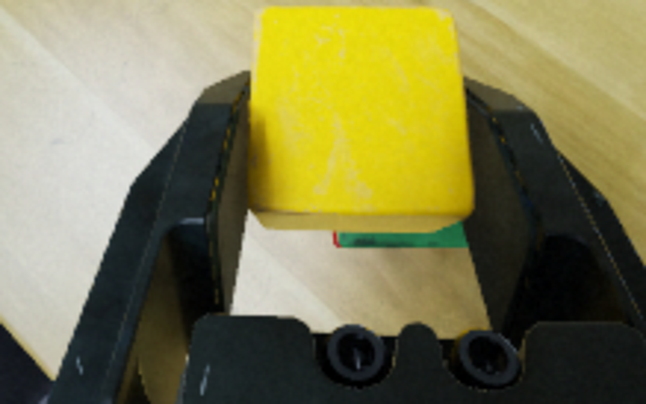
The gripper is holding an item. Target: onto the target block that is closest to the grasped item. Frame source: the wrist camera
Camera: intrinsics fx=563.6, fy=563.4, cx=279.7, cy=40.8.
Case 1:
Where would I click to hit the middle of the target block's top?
[409, 170]
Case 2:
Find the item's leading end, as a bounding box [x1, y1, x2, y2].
[261, 71, 432, 233]
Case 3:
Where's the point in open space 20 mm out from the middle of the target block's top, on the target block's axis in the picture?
[422, 166]
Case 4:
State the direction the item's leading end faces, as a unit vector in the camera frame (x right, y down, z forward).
[0.04, 0.39, 0.92]
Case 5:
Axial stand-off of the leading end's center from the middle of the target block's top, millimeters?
Can't tell exactly from nearly end-on: roughly 5 to 22 mm. A side view would settle it.
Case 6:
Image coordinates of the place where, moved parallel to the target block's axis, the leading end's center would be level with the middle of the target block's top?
[342, 152]
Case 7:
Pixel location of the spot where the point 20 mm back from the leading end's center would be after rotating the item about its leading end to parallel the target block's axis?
[347, 140]
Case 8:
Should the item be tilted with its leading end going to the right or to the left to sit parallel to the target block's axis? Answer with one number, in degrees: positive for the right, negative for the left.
2
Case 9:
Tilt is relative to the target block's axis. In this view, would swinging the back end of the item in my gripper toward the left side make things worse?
No
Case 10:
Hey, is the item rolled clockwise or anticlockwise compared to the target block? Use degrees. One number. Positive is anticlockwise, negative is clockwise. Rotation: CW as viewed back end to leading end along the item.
-1
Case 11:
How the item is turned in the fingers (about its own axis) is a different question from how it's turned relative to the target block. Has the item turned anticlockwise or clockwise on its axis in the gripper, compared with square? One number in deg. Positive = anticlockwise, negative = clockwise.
1
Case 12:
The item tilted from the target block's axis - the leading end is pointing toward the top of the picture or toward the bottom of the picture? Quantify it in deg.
Down, 8 degrees
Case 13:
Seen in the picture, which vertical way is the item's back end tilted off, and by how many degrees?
Up, 8°
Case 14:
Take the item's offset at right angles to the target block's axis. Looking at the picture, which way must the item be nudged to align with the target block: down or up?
Down
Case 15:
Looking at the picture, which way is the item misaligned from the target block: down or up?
Up
